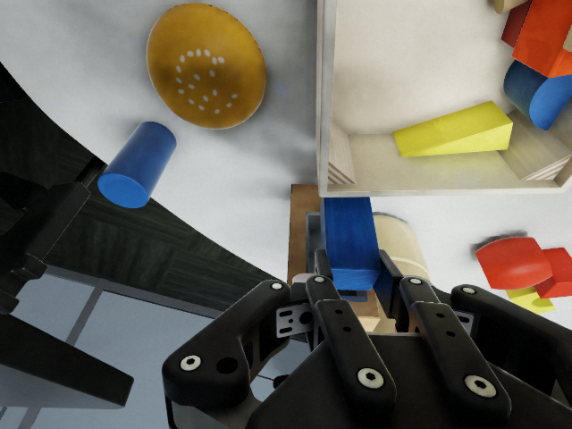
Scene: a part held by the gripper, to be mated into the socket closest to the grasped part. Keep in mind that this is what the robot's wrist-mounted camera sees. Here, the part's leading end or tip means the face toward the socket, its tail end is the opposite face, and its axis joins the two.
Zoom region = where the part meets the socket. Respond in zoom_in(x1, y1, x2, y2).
zoom_in(300, 210, 440, 350)
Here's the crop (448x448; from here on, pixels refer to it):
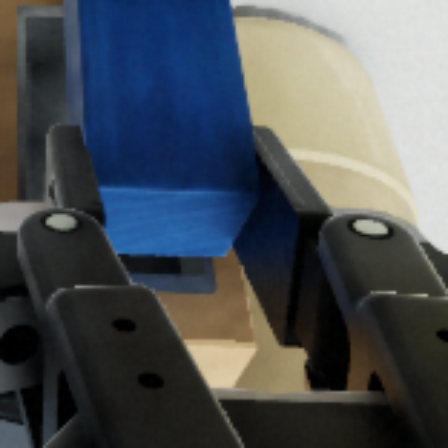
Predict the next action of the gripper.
Swing the part's tail end 7° to the far side, pivoting on its leading end. Move the part 5.7 mm left and 2.4 mm to the near side. Then push it straight in.
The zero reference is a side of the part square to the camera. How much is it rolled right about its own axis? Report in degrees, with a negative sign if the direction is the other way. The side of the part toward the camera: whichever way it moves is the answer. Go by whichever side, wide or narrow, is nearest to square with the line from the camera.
+19
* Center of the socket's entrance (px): (104, 130)
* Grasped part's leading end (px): (136, 117)
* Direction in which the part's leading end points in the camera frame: [0.02, 0.58, 0.81]
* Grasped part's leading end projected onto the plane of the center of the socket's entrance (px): (133, 129)
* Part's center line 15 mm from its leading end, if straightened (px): (149, 72)
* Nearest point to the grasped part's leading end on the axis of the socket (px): (107, 119)
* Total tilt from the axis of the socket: 7°
